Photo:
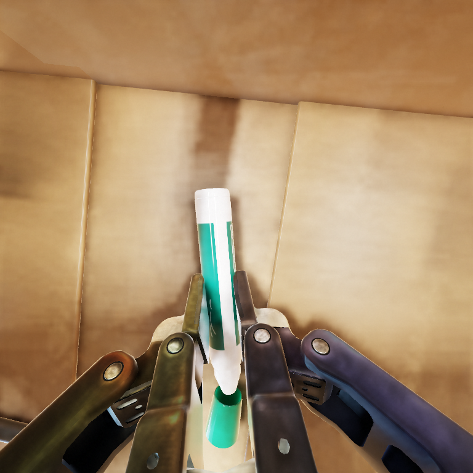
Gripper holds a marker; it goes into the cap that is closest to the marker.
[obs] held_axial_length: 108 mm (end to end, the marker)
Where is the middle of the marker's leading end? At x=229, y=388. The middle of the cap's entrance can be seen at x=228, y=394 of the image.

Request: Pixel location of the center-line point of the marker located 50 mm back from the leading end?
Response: x=221, y=301

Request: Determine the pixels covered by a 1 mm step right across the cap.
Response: 1.8

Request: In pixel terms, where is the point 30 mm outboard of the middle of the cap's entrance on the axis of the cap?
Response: x=236, y=344

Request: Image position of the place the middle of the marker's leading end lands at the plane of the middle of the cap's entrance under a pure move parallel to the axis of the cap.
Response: x=227, y=396

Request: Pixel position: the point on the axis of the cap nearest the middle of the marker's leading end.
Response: x=229, y=386

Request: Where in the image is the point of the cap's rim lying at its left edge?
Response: x=215, y=391

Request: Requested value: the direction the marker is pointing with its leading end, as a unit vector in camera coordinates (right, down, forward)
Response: [0.08, 0.99, 0.10]

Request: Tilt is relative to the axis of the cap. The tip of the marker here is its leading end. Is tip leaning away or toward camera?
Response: away

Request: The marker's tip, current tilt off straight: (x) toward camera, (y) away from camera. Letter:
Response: y

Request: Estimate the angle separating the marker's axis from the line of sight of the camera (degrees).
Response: 49.2 degrees

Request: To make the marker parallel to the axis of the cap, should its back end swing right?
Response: Yes

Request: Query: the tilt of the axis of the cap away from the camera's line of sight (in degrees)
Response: 48.8 degrees

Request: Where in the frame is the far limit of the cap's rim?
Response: x=229, y=384

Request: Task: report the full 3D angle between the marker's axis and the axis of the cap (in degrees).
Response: 13.7 degrees
